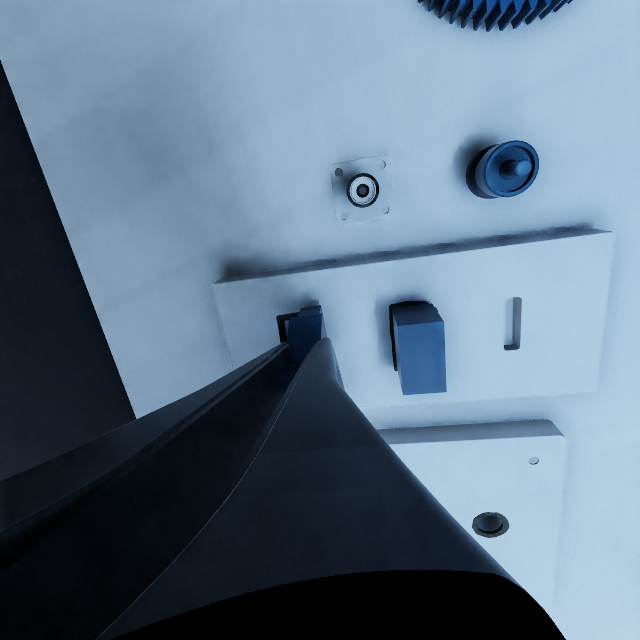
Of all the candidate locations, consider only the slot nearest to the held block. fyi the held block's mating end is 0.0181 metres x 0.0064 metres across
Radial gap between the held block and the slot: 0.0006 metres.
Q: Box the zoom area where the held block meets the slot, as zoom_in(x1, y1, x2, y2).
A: zoom_in(230, 250, 390, 410)
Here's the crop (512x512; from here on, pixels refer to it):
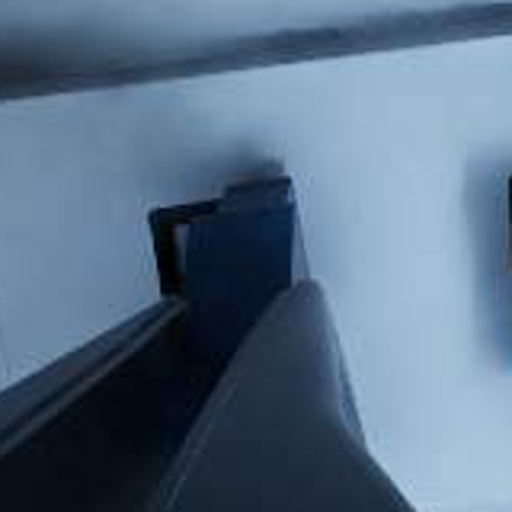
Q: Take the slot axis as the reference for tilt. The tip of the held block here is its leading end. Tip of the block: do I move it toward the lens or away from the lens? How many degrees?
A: Away from the lens, 4°
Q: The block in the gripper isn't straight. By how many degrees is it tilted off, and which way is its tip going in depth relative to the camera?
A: 4°, tip toward the camera
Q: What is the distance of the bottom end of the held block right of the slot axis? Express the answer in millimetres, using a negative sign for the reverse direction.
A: 4
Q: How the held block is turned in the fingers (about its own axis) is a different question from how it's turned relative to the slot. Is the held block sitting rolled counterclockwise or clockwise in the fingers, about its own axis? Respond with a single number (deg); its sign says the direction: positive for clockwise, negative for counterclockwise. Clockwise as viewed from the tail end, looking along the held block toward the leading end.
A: 0
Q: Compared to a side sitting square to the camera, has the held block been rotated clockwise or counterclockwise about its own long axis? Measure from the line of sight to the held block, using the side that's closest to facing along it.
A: counterclockwise
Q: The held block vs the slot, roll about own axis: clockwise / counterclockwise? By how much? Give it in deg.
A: counterclockwise, 1°
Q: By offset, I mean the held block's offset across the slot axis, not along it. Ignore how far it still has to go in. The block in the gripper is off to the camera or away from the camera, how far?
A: To the camera, 8 mm.
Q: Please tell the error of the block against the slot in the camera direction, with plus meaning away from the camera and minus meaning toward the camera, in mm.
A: -8 mm
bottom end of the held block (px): (276, 266)
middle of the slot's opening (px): (222, 309)
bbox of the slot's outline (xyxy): [170, 217, 272, 395]
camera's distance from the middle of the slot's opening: 11.6 cm
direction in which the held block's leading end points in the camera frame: [0.09, -0.41, 0.91]
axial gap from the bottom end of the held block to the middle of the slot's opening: 3 mm
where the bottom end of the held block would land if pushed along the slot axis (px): (280, 253)
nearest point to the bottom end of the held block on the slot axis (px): (217, 323)
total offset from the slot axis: 9 mm
